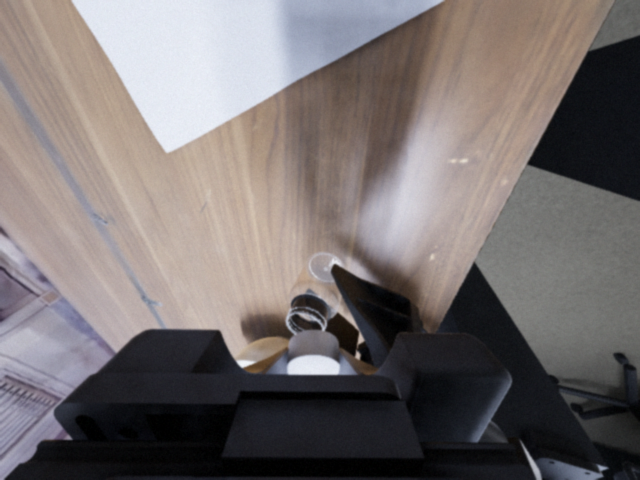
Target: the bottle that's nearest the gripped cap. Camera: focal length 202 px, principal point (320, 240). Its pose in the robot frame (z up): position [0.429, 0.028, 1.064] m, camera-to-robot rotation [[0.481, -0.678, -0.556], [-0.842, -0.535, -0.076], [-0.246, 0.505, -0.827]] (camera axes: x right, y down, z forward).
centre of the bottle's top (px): (304, 327)
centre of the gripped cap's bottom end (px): (314, 344)
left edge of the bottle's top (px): (285, 320)
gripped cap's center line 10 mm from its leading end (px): (314, 357)
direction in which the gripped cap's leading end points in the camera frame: [-0.01, -0.54, 0.84]
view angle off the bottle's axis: 57°
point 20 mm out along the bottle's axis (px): (295, 351)
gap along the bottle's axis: 11 mm
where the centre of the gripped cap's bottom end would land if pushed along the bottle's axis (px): (318, 331)
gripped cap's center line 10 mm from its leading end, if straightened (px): (311, 357)

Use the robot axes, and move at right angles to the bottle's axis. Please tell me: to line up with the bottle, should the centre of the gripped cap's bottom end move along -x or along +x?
-x

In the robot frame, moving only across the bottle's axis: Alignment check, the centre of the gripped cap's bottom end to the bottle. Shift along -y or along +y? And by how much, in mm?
11 mm +y

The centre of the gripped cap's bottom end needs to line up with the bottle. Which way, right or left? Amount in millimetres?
12 mm left

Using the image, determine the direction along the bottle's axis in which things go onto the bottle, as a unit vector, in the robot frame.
[0.00, 0.00, -1.00]

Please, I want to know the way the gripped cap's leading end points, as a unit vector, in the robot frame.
[-0.11, 0.23, -0.97]

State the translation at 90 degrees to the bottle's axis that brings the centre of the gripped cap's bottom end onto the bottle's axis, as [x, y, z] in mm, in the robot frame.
[-4.9, 10.6, 0.0]

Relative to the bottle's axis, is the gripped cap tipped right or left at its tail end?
right

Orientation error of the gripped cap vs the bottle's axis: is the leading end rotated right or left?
left
